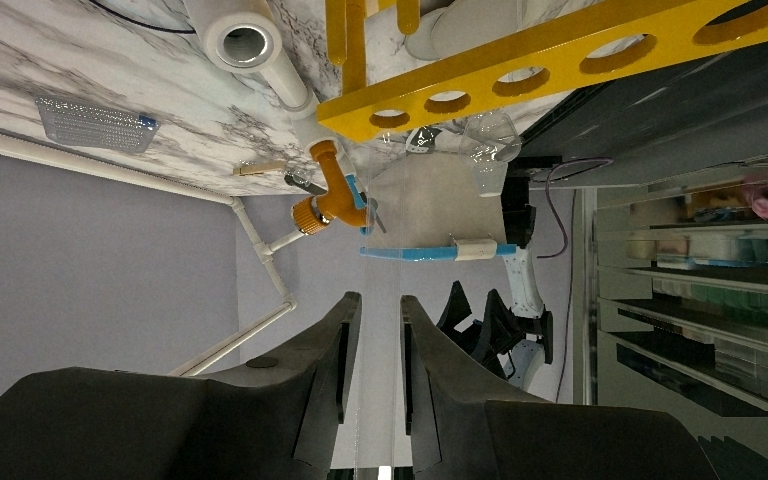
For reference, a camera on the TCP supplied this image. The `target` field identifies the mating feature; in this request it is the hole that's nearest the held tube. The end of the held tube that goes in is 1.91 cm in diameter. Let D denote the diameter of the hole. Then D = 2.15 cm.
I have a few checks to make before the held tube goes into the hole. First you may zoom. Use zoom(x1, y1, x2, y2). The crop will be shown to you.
zoom(280, 30, 480, 230)
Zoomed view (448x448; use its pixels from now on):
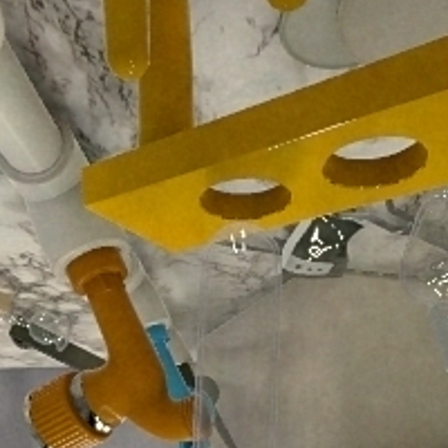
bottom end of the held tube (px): (243,227)
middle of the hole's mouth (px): (245,201)
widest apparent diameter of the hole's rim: 91 px
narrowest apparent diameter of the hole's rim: 40 px
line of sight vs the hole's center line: 66.2°
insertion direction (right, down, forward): [-0.03, -1.00, 0.01]
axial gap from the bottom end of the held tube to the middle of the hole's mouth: 6.1 mm
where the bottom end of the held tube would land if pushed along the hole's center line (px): (242,202)
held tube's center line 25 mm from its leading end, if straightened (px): (246,329)

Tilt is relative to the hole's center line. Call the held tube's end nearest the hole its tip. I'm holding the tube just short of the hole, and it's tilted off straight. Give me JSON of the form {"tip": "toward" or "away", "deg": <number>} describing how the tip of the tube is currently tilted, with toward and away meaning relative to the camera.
{"tip": "away", "deg": 4.7}

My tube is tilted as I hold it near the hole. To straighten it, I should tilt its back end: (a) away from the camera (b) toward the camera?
a

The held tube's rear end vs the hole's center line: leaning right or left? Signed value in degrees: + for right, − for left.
-4.1

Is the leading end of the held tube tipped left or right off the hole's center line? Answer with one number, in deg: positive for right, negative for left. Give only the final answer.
4.1
